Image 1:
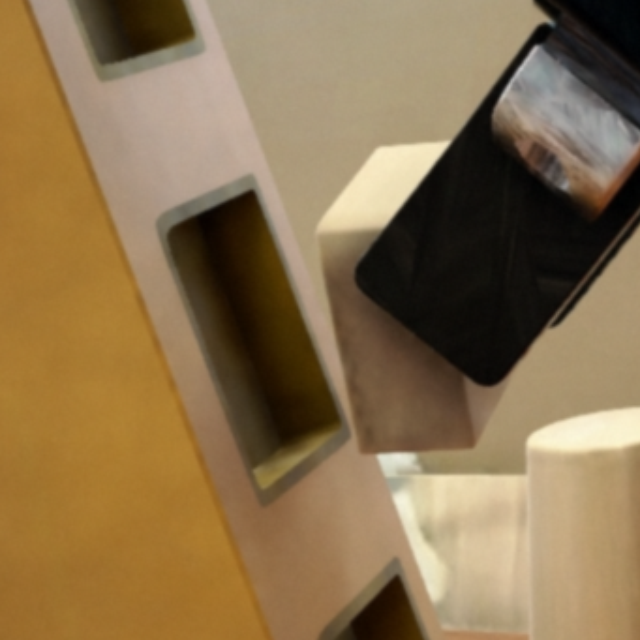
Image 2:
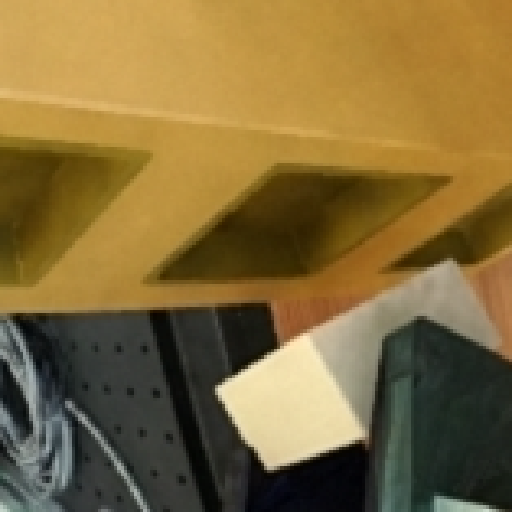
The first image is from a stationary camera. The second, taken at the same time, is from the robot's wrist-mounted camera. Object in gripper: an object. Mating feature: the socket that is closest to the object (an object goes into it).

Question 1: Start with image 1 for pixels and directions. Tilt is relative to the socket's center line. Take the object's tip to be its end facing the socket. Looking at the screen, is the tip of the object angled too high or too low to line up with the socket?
Too high
